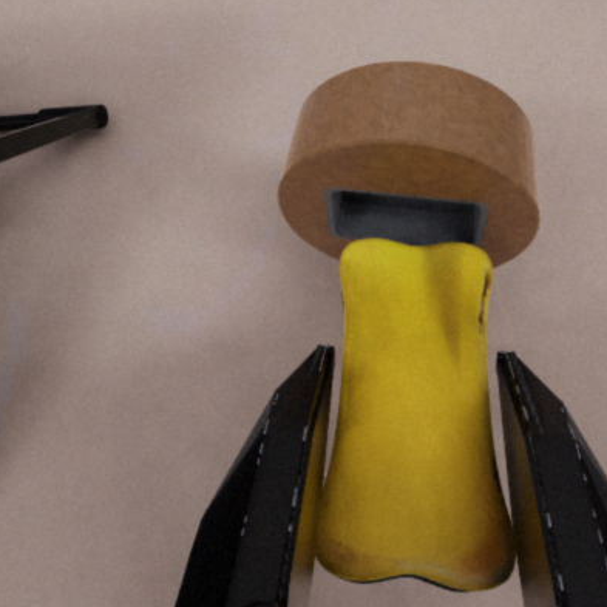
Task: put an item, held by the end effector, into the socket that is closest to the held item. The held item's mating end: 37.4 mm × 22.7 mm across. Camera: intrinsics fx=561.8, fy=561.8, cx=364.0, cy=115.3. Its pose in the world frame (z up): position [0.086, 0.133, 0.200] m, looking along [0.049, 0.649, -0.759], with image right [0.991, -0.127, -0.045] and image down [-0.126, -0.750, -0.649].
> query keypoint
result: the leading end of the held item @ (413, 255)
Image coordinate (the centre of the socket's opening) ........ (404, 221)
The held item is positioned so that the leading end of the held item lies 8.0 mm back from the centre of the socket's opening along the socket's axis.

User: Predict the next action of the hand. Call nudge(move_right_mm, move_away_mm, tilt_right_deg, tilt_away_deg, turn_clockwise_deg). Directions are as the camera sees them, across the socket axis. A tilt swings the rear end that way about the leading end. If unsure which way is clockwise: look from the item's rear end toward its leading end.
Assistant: nudge(-3.3, -3.1, -4, -1, -1)
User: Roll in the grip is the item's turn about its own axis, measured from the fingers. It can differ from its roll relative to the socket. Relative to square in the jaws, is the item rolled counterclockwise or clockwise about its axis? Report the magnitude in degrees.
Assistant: clockwise, 1°
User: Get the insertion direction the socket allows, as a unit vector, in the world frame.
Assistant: [0.26, 0.97, 0.00]
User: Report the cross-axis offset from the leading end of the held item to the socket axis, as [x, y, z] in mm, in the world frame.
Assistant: [-3.1, 0.8, 3.2]
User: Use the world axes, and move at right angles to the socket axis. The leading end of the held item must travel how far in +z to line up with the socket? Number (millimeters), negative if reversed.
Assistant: +3.2
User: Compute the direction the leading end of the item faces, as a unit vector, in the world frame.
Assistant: [0.19, 0.98, 0.02]
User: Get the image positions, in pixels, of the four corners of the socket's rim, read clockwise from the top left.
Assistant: (329, 189), (483, 205), (472, 250), (335, 235)
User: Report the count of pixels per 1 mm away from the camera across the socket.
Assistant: 1.9
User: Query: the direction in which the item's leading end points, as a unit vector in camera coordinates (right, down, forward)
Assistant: [0.06, -0.77, 0.63]
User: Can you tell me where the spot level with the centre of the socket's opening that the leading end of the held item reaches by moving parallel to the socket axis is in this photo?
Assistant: (416, 228)
